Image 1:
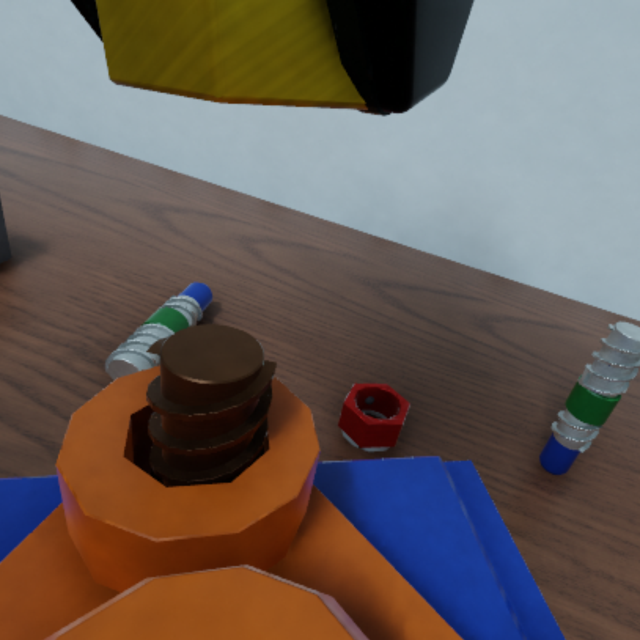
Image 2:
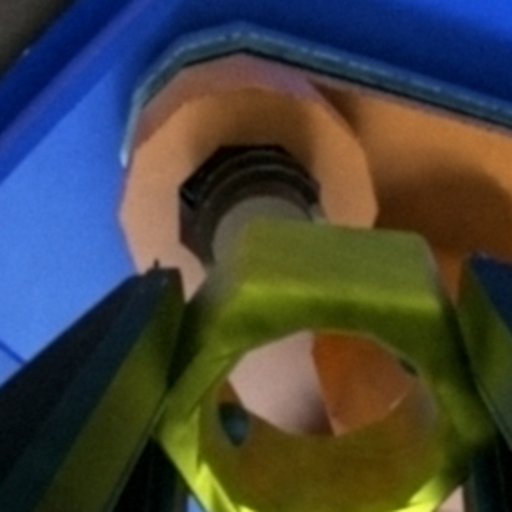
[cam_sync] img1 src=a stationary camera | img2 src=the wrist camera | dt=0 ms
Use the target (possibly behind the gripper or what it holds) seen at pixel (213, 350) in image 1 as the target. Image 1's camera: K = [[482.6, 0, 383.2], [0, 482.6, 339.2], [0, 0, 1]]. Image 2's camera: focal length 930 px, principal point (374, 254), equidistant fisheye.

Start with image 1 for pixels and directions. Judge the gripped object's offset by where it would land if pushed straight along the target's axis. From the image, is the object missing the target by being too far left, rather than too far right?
No
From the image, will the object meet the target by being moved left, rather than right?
Yes
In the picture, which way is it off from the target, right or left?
right
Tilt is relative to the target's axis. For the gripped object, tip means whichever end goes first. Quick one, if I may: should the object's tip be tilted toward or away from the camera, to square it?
Away
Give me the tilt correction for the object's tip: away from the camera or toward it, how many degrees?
Away from the camera, 4.5°
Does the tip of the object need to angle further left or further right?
Further left
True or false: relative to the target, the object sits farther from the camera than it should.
True
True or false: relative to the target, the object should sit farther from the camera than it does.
False
